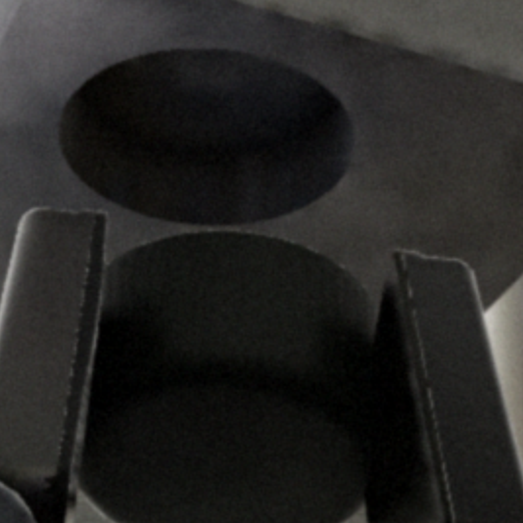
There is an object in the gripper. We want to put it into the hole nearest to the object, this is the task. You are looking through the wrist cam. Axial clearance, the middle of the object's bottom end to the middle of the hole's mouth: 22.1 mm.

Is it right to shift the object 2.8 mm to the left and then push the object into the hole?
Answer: No. Swing the object's tail end 9.1° further from the camera, pivoting on its leading end. Then make that move, and slide it straight in.
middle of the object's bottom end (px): (227, 334)
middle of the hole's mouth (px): (206, 142)
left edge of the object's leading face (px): (71, 326)
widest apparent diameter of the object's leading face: 312 px
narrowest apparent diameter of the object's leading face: 200 px
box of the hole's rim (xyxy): [58, 48, 355, 225]
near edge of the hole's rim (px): (209, 48)
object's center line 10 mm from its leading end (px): (223, 422)
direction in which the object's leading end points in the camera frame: [0.05, -0.66, 0.75]
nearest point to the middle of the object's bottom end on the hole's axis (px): (197, 335)
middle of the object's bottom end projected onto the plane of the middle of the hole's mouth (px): (234, 141)
